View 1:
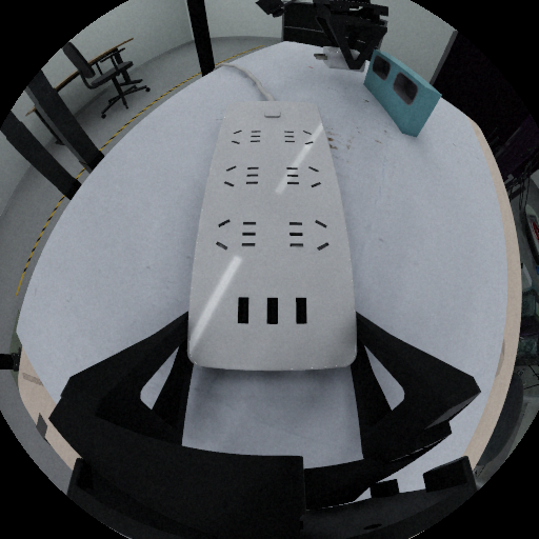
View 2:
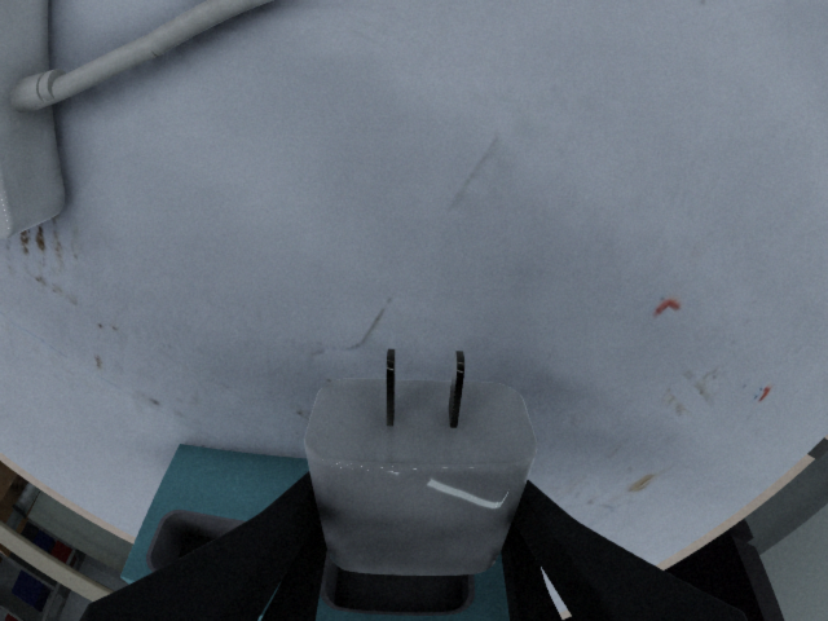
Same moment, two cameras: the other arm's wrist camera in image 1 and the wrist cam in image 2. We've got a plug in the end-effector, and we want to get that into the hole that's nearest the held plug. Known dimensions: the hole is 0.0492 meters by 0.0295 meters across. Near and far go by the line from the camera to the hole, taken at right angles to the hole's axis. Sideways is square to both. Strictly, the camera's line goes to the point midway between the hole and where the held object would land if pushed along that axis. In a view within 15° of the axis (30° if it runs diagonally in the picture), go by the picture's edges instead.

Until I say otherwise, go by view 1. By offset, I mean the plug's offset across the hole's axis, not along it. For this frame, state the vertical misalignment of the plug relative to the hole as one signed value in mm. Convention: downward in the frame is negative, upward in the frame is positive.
+1.2 mm

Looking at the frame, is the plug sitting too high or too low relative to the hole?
Too high

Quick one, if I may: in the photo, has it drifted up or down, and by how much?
Up, 1.2 mm

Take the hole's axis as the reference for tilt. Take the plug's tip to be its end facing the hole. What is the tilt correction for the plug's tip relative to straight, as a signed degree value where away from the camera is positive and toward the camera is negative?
+3°

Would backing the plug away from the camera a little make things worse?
Yes

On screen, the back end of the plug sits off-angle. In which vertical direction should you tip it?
Up
